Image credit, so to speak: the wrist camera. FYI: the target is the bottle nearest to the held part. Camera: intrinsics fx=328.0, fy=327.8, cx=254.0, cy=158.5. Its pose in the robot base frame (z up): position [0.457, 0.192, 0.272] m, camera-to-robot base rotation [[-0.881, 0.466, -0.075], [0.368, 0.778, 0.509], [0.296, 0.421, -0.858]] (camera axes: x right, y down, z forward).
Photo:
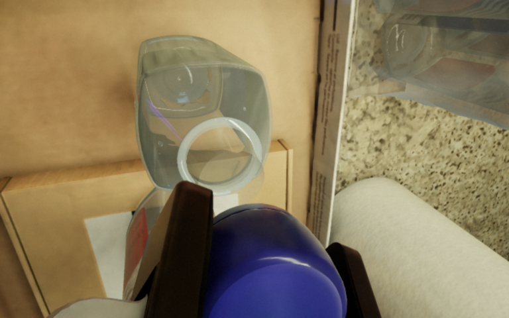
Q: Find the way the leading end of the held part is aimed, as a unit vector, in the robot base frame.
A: [0.01, 0.20, -0.98]
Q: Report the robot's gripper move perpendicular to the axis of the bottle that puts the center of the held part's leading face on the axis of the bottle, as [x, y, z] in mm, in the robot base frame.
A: [-4.6, 0.9, 0.0]
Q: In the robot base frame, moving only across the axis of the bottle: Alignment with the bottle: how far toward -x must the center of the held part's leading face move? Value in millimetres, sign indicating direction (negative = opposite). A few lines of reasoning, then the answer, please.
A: Move to the right ≈ 4.6 mm, along [-1.00, 0.07, 0.00]
Move away from the viewer ≈ 0.6 mm, along [0.07, 1.00, 0.00]
x: 4.6 × -1.0 + 0.6 × 0.07 = -4.6 mm
Answer: 4.6
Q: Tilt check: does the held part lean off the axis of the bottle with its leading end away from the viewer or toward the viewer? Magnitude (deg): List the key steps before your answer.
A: Leading end at x=249, y=260
10 mm back along its center line: x=260, y=285
If it were straight, that would be at x=263, y=291
The difference has a component of 6.4 px toward the viewer
At about 3.18 px/mm, that's 6.4 / 3.18 = 2.0 mm
Its rear end leans asin(2.0 / 10) = 12° that way, so its leading end points away from the viewer
Answer: Away, 12°
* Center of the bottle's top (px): x=232, y=181
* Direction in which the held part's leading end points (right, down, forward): [-0.23, -0.25, 0.94]
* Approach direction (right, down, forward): [-0.30, -0.42, 0.86]
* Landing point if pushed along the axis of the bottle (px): x=219, y=185
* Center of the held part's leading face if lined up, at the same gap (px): x=267, y=253
